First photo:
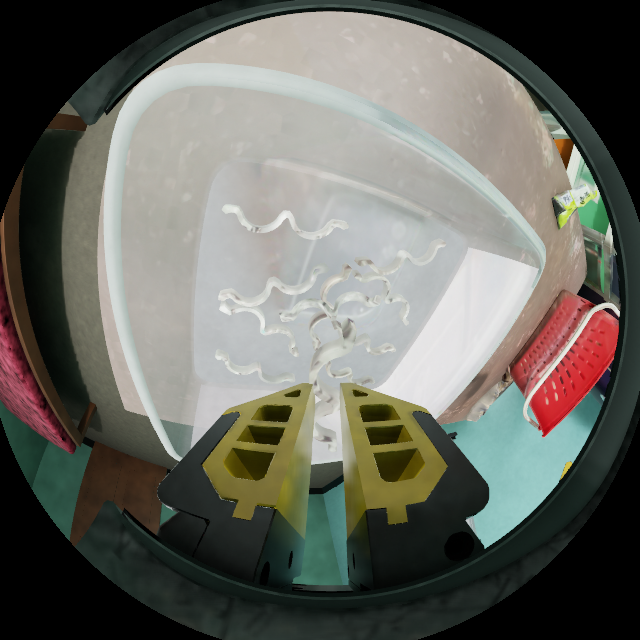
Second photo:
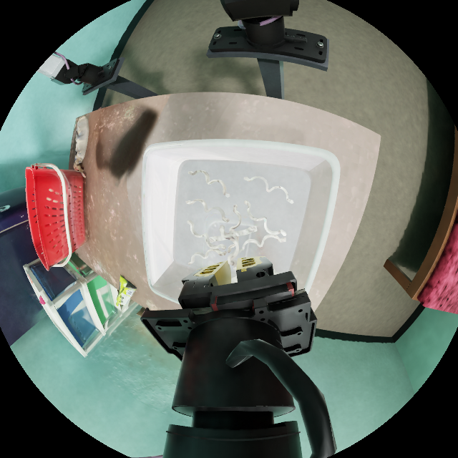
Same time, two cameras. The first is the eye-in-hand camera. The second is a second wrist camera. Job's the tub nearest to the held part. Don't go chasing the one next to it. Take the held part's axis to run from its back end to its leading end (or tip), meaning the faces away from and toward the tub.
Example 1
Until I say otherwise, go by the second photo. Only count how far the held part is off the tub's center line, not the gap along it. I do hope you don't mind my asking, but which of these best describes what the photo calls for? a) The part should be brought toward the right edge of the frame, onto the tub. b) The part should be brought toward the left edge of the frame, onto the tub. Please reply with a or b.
b
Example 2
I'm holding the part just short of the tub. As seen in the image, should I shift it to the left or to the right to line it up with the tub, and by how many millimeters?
To the left, 24.3 mm
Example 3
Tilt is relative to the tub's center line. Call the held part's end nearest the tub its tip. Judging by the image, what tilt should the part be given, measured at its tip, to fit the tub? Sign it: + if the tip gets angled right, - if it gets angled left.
15°
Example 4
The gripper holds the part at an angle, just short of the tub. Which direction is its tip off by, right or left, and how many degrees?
Left, 15 degrees
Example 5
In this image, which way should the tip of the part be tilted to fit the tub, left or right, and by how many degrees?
Right, 15 degrees
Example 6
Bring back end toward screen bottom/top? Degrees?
Toward screen top, 7°
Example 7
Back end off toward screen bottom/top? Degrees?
Toward screen bottom, 7°
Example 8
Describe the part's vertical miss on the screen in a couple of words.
Too far down
